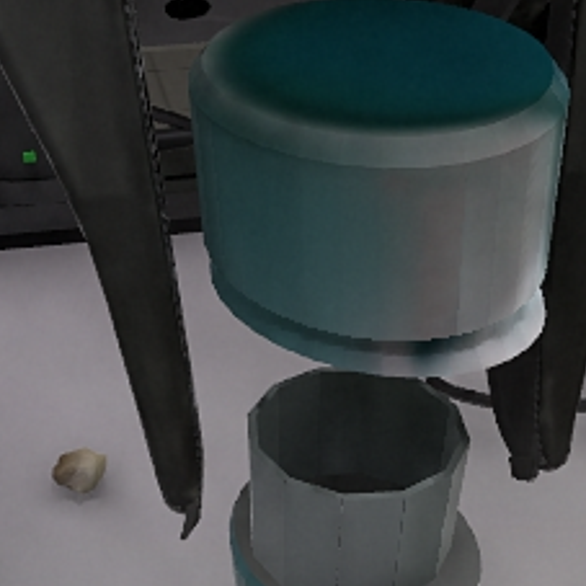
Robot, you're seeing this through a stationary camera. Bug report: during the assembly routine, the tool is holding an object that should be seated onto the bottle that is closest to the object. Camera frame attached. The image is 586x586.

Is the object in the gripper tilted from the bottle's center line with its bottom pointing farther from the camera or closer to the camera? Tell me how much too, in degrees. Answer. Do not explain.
Farther, 1°

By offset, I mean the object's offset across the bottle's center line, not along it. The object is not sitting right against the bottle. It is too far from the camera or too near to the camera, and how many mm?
Too near to the camera, by 3 mm.

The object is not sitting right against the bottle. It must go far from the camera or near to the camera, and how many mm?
Far from the camera, by 3 mm.
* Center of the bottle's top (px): (356, 427)
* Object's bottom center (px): (373, 275)
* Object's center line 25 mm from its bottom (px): (391, 40)
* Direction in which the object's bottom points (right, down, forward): [-0.01, 0.73, 0.69]

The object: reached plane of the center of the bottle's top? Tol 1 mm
No
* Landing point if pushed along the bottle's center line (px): (360, 441)
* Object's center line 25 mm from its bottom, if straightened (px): (391, 39)
